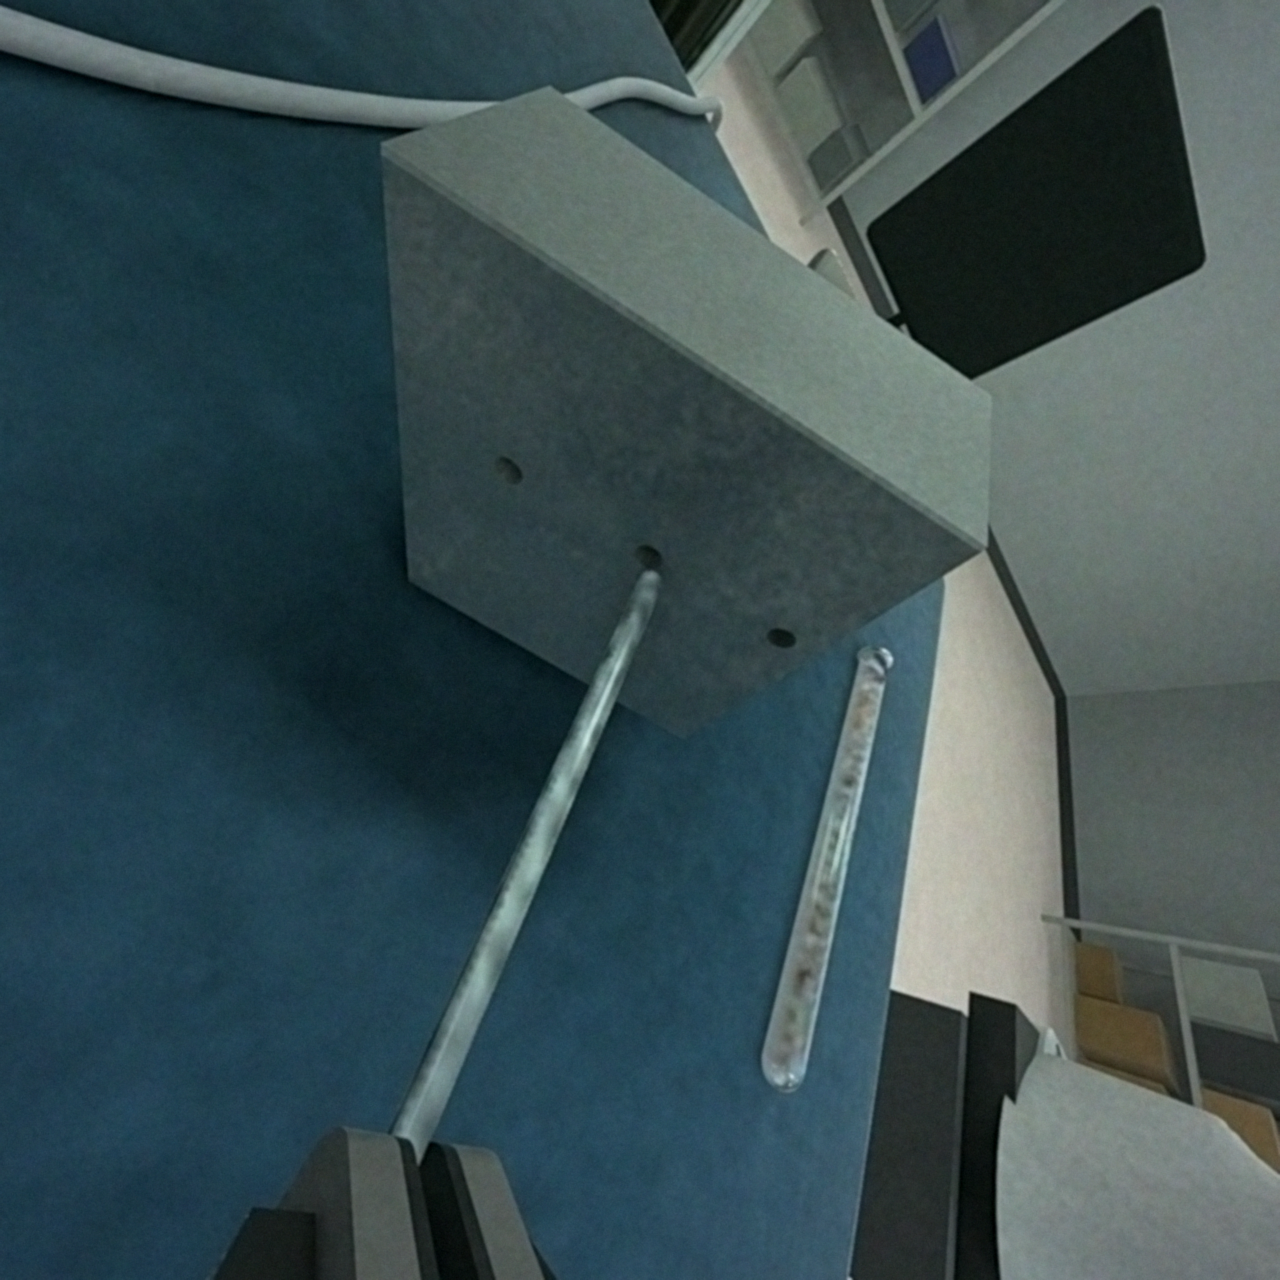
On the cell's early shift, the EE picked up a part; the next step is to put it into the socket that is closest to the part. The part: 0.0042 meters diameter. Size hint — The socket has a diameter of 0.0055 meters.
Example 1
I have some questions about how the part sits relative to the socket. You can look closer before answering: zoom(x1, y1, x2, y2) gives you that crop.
zoom(540, 520, 740, 720)
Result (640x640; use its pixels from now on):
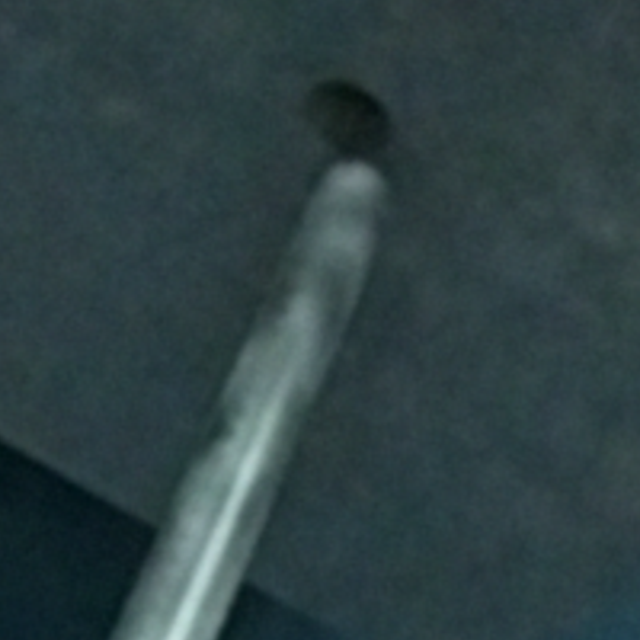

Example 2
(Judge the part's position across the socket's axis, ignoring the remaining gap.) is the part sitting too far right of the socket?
yes

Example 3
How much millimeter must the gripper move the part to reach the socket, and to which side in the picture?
2.4 mm to the left

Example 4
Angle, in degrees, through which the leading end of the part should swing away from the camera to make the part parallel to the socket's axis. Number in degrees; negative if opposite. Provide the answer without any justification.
1

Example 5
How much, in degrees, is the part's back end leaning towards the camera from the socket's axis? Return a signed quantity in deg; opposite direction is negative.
-1

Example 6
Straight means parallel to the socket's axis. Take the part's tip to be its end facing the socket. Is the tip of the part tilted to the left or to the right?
The tip is tilted to the left.

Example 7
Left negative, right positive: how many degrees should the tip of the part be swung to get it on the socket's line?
4°

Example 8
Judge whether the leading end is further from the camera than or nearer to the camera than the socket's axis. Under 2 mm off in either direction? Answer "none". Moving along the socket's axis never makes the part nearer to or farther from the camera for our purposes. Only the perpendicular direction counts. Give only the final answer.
none

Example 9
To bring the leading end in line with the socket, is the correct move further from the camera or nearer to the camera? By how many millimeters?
1.4 mm nearer
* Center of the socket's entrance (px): (348, 118)
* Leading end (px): (363, 181)
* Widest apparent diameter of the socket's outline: 99 px
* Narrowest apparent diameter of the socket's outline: 65 px
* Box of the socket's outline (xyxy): [303, 80, 394, 155]
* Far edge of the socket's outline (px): (333, 147)
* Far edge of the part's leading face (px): (351, 201)
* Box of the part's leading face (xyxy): [327, 154, 399, 207]
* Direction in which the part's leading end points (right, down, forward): [0.33, -0.79, 0.52]
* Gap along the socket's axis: 2.3 mm
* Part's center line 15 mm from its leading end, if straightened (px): (254, 381)
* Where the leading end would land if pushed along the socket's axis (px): (378, 154)
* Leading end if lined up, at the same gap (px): (333, 145)
